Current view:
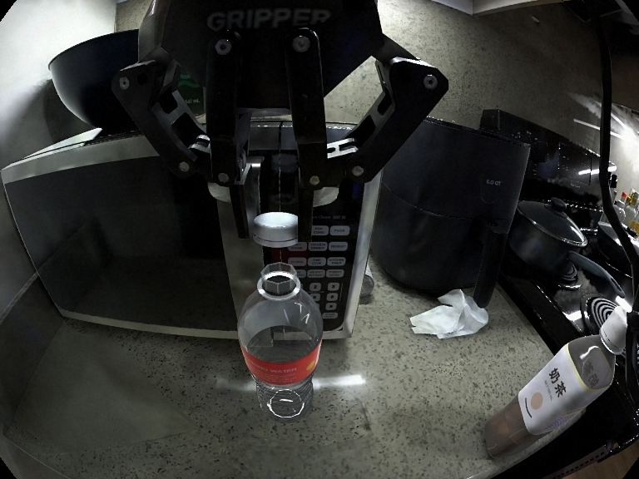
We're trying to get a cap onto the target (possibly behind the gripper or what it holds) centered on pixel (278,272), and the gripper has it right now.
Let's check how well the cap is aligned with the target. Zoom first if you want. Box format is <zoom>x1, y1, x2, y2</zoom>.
<zoom>220, 190, 320, 290</zoom>
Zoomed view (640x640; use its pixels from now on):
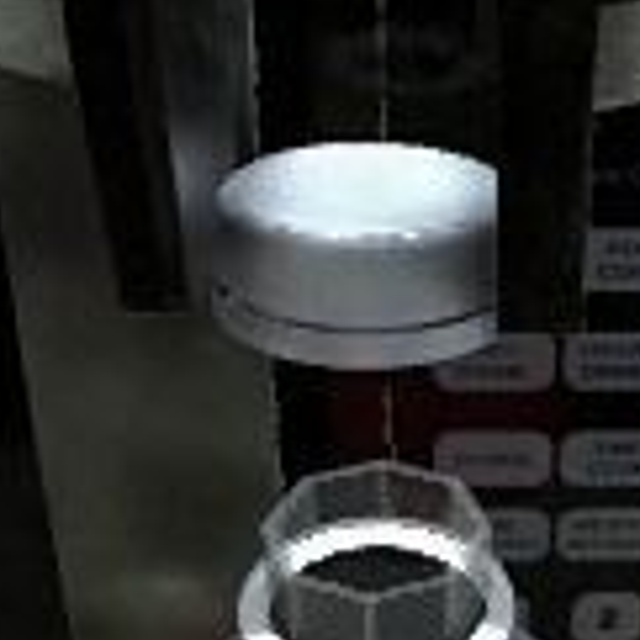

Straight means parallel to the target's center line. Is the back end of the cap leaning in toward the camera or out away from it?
away

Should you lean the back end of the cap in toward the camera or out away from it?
toward
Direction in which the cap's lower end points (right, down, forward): [-0.05, 0.92, 0.40]

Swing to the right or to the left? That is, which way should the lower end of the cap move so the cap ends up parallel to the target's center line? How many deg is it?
1° right
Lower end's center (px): (366, 306)
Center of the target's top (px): (375, 527)
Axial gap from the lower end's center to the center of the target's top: 0.0257 m
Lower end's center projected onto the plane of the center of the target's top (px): (374, 528)
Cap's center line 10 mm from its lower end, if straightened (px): (363, 209)
